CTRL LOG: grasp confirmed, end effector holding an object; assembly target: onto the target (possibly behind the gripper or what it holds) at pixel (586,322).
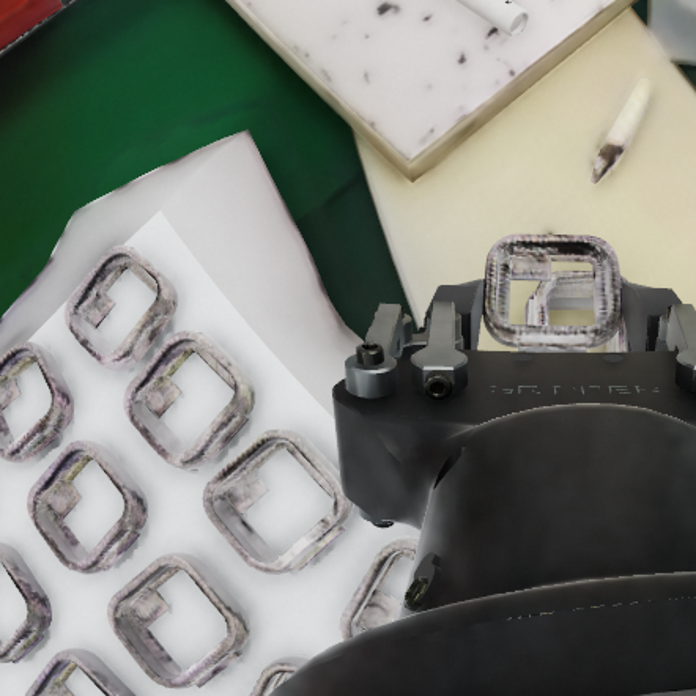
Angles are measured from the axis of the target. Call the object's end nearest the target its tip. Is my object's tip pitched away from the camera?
No.
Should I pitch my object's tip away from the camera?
Yes.
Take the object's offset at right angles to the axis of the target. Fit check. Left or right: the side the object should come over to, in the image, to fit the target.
Right
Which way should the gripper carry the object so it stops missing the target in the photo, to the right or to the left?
It should carry it to the right.
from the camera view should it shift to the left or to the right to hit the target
to the right
